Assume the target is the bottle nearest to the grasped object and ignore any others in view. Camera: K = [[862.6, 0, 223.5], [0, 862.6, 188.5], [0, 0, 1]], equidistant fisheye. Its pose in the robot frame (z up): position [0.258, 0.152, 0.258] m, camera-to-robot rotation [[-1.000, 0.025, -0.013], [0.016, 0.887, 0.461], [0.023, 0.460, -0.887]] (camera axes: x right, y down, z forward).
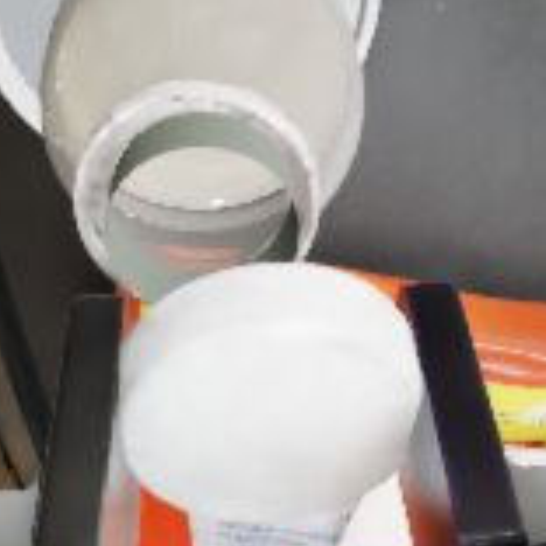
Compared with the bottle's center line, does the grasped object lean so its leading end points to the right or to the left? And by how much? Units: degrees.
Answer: Left, 2.0°
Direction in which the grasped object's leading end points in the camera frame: [-0.06, -0.58, 0.81]
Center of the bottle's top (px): (195, 210)
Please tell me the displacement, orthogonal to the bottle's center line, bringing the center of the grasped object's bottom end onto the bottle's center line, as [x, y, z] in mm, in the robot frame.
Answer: [8.3, -6.3, 0.0]
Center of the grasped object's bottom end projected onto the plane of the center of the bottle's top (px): (255, 247)
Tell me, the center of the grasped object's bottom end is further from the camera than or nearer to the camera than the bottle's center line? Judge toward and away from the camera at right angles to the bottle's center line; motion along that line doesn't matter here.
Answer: Further
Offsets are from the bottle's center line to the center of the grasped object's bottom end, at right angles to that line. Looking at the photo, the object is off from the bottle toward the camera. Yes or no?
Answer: No
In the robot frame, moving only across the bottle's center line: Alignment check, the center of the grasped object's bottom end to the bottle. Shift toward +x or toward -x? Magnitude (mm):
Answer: +x, 8 mm
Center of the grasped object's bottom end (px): (268, 377)
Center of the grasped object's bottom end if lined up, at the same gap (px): (193, 336)
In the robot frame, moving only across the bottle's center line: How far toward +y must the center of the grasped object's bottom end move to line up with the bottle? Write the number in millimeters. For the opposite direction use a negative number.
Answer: -6
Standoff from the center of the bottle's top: 29 mm
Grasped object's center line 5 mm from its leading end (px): (272, 410)
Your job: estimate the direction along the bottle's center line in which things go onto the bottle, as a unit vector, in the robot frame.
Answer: [0.00, 0.00, -1.00]
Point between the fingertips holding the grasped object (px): (264, 341)
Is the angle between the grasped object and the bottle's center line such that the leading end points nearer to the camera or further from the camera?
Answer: Nearer
